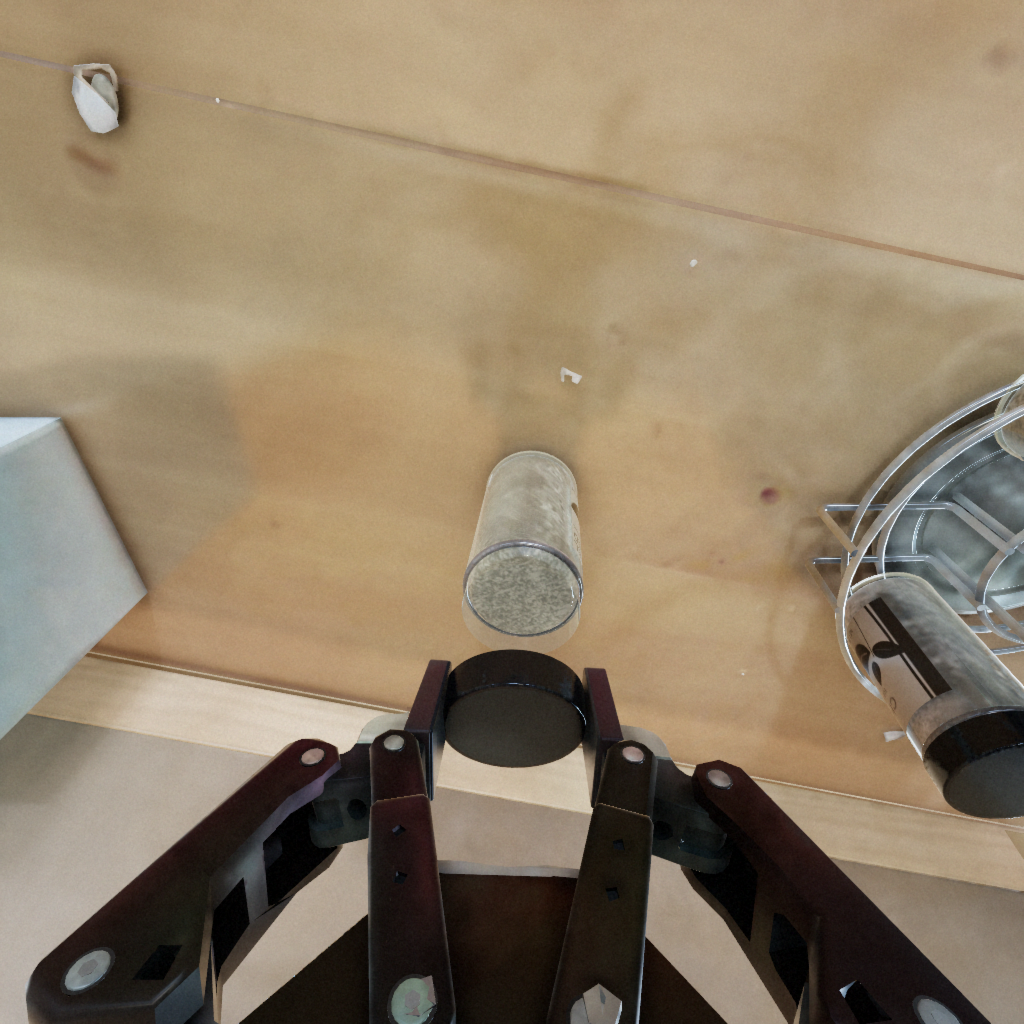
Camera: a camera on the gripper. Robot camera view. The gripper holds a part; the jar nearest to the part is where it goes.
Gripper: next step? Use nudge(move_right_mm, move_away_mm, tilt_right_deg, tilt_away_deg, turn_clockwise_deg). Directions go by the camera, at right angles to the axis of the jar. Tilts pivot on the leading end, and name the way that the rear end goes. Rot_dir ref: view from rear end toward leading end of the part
nudge(-0.3, -15.9, -3, -5, 0)
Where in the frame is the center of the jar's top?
(520, 613)
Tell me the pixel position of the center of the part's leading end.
(513, 694)
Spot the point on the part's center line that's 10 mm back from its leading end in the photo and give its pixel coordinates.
(513, 723)
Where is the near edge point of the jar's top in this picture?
(525, 565)
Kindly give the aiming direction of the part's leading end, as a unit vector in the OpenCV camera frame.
[0.03, -0.59, 0.81]
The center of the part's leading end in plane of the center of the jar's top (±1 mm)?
No
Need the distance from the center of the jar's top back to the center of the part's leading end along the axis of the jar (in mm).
20
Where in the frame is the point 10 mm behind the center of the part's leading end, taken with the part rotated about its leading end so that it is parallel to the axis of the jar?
(511, 721)
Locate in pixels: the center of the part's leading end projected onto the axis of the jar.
(516, 659)
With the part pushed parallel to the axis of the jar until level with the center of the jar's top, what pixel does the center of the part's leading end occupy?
(518, 647)
